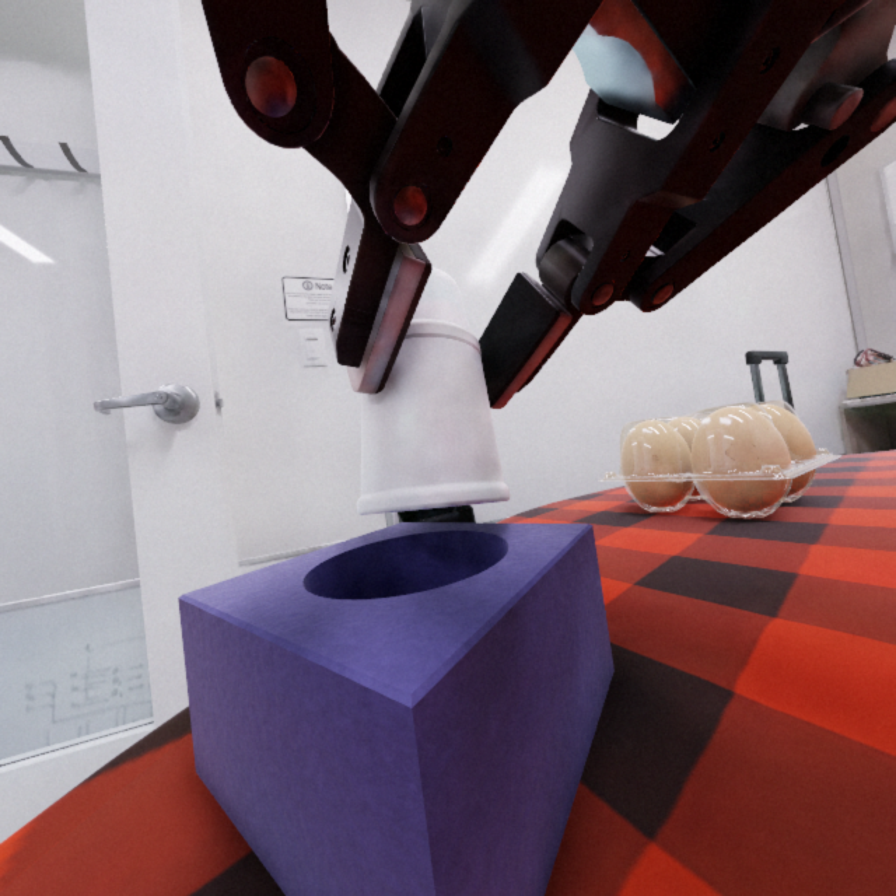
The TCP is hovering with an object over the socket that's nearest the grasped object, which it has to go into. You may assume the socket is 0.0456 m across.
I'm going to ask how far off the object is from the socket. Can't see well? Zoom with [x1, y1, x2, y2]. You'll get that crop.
[190, 190, 660, 660]
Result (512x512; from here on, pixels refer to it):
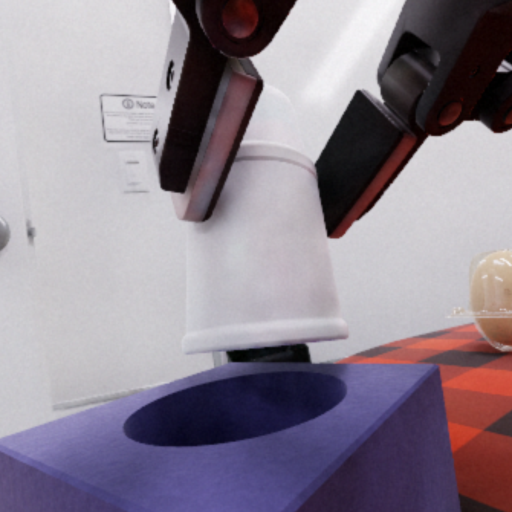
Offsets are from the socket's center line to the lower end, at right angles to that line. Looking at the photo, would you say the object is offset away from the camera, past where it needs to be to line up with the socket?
Yes
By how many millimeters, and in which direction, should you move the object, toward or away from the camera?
17.5 mm toward the camera
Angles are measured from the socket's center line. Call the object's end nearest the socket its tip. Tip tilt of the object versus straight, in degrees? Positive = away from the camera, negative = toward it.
-8°
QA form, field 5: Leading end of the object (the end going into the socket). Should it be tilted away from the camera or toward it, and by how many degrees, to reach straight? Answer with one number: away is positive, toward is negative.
8°
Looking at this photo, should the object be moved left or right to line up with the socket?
It should be moved left.
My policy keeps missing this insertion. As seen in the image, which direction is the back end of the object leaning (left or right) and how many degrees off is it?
Right, 3 degrees
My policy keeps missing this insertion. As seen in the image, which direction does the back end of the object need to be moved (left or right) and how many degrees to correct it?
Left, 3 degrees
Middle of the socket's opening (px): (239, 398)
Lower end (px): (267, 346)
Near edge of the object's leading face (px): (272, 346)
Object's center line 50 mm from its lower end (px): (252, 171)
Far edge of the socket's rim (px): (241, 375)
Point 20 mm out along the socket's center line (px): (227, 304)
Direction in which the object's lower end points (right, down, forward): [0.09, 0.98, -0.18]
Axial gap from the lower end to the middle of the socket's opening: 7.5 mm
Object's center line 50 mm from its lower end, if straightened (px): (242, 161)
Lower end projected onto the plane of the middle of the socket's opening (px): (271, 375)
